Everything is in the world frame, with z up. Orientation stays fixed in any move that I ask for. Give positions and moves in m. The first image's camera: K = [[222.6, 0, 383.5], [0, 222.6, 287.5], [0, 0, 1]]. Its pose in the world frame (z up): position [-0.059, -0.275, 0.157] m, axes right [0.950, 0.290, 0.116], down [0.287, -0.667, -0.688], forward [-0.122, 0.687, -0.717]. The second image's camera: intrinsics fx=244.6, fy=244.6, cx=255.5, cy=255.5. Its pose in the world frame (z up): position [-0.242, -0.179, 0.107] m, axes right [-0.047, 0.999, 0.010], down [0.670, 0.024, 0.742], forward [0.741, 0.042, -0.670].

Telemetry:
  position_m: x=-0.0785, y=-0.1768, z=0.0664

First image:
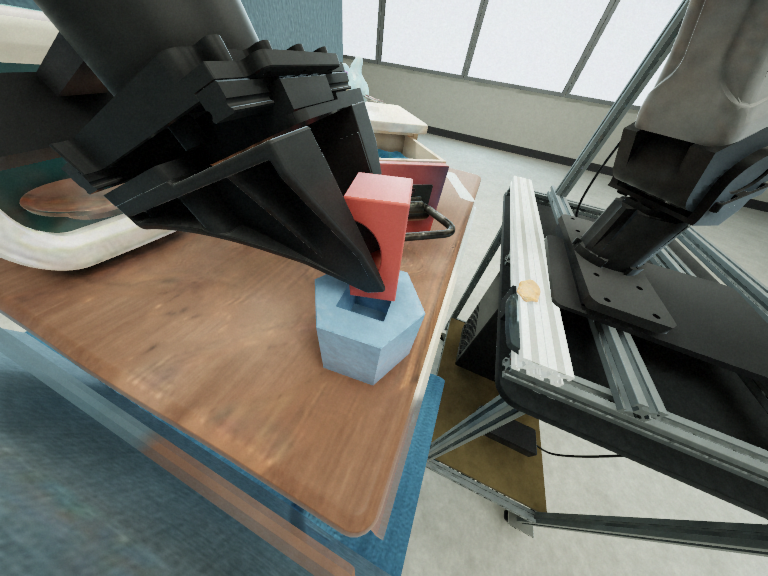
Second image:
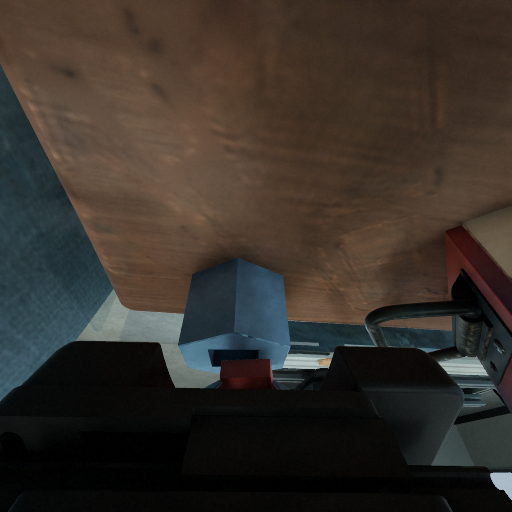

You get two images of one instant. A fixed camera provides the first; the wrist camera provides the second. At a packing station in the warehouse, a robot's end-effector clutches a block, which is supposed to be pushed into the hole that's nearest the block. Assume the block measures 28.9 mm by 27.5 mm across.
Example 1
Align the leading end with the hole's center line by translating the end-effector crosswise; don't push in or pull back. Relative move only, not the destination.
x=-0.0019, y=-0.0084, z=0.0000
